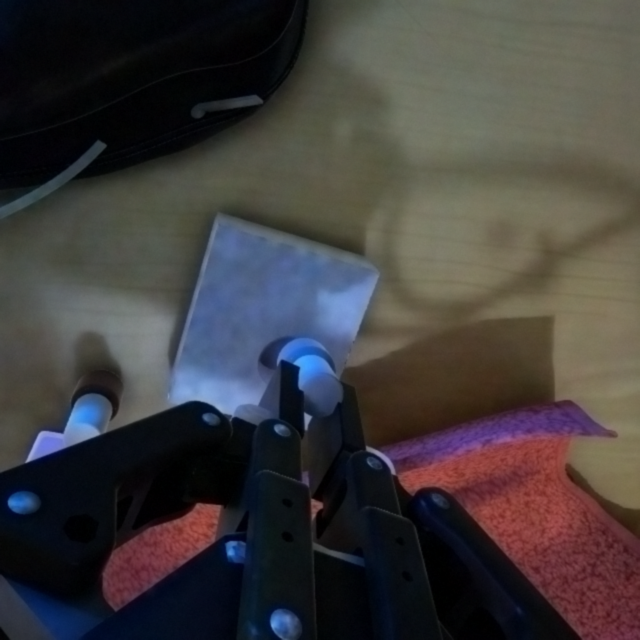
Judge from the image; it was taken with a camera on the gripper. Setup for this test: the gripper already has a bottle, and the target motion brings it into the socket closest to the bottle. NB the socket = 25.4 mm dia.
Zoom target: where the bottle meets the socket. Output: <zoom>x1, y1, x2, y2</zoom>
<zoom>160, 230, 450, 520</zoom>
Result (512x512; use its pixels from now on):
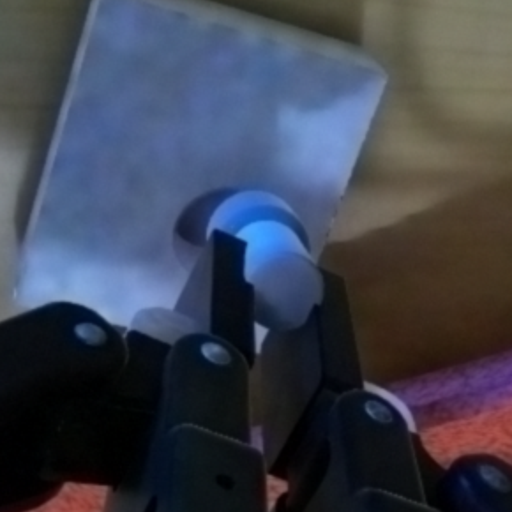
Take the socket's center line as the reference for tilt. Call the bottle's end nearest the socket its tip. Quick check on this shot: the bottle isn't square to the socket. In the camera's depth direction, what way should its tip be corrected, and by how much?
Toward the camera, 12°
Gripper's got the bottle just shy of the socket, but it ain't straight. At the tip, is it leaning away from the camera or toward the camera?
Away
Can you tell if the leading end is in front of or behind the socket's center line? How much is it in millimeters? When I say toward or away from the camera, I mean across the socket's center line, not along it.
in front, 10.3 mm
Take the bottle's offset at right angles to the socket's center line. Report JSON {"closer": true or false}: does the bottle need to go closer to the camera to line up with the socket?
{"closer": false}
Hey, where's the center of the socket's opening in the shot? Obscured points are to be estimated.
(225, 236)
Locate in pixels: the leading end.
(252, 234)
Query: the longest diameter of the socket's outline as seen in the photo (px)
107 px
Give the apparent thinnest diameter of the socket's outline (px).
95 px
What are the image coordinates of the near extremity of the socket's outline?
(209, 190)
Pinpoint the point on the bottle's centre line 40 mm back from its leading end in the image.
(282, 289)
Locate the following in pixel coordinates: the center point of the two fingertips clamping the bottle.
(254, 297)
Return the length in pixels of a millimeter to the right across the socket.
4.2
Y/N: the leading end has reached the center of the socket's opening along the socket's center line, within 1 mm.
no
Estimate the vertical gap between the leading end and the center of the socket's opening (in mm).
23.9 mm
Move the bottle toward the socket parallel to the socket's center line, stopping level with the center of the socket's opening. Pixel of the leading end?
(236, 191)
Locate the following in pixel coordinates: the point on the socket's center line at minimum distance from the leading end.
(240, 283)
